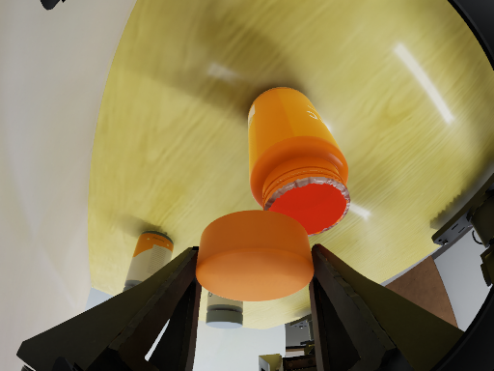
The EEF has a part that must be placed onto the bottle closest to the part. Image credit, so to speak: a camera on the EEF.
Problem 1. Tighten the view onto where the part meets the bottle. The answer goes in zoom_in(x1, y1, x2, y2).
zoom_in(150, 81, 440, 371)
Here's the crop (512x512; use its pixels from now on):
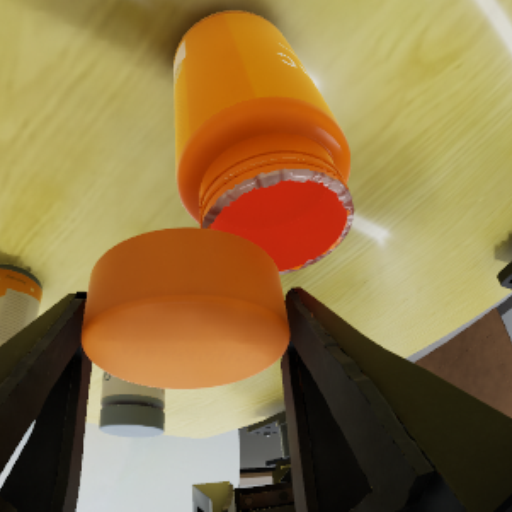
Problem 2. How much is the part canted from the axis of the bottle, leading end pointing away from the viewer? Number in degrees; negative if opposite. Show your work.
If it were straight, the part would be seen about 58° from end-on
It's seen about 56° from end-on
Its tail end leans 58 - 56 = 2° toward the viewer, so its leading end points away from the viewer
=> 2
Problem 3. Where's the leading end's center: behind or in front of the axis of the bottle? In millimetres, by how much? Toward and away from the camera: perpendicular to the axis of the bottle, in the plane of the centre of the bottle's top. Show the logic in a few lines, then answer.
Leading end at (184, 292), bottle at (280, 232)
Gap along the axis ≈ 7.3 mm
Pushed straight on, it lands at (184, 269)
Its miss has a component of 24.2 px away from the viewer
Scale that way ≈ 2.3 px/mm
Offset = 24.2 / 2.3 = 10.5 mm
=> behind, 10.5 mm
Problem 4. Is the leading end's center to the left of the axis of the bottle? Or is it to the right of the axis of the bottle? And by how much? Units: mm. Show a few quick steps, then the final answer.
Leading end at (184, 292), bottle at (280, 232)
Gap along the axis ≈ 7.3 mm
Pushed straight on, it lands at (184, 269)
Its miss has a component of 100.9 px to the left
Scale that way ≈ 3.81 px/mm
Offset = 100.9 / 3.81 = 26.5 mm
=> left, 26.5 mm
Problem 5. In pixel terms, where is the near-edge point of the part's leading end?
(165, 227)
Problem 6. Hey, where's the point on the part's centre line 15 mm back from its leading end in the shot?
(185, 342)
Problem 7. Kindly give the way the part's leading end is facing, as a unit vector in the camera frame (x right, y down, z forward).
[0.01, -0.64, 0.77]
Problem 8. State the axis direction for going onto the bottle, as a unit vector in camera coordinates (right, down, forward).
[-0.01, -0.67, 0.74]
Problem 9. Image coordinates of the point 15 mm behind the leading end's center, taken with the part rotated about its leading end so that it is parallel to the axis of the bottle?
(186, 343)
